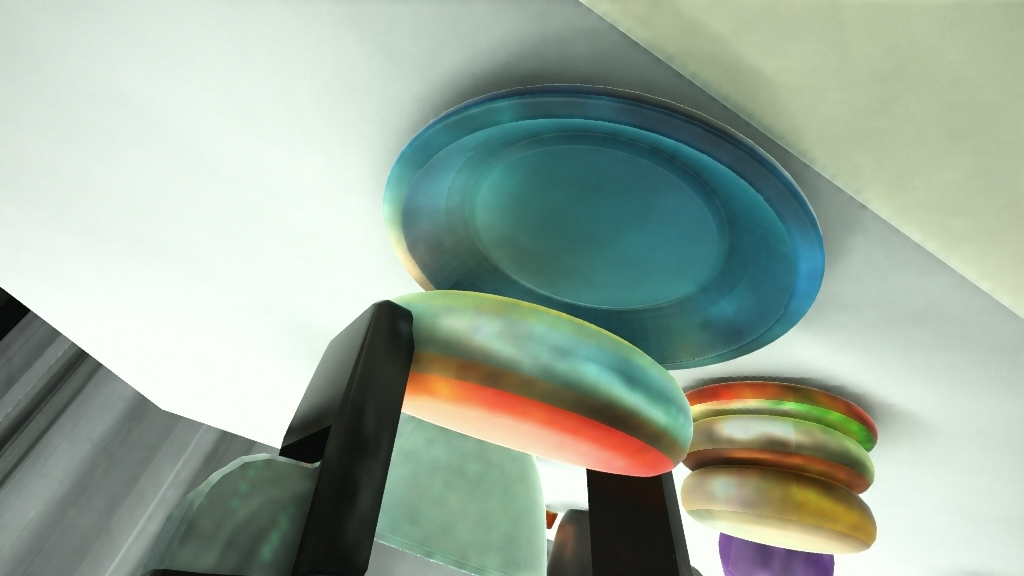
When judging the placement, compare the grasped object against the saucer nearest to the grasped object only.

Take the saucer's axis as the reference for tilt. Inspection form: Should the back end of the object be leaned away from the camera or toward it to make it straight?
The back end should be leaned 8° toward the camera.
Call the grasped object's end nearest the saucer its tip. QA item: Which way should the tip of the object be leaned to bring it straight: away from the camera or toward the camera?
The tip should be leaned 8° away from the camera.
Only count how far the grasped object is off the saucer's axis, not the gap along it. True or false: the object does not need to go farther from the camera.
True
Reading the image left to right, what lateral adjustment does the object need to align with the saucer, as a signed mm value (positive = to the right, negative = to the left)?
+8 mm
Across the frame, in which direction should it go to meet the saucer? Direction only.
right
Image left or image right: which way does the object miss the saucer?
Image left
